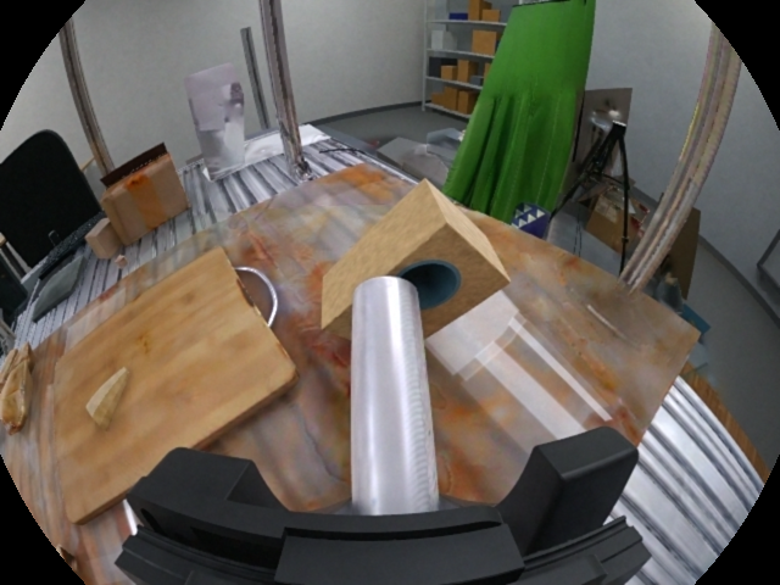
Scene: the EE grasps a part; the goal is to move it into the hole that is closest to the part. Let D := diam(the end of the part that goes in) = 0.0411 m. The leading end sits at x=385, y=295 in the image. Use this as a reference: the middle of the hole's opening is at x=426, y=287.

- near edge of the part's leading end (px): x=378, y=275
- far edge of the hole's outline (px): x=428, y=306
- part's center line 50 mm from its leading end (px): x=388, y=370
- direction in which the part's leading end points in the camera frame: [-0.05, -0.81, 0.58]
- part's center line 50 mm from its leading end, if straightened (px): x=396, y=365
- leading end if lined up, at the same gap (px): x=427, y=291
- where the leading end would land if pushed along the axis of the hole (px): x=384, y=291
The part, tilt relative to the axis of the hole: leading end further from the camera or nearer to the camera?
nearer
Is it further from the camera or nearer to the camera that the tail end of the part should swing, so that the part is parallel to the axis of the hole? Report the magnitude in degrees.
nearer, 5 degrees
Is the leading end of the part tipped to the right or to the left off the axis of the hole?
right
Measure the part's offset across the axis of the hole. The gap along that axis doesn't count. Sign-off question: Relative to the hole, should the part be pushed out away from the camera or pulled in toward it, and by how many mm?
Out away from the camera, 5.2 mm
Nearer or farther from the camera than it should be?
nearer
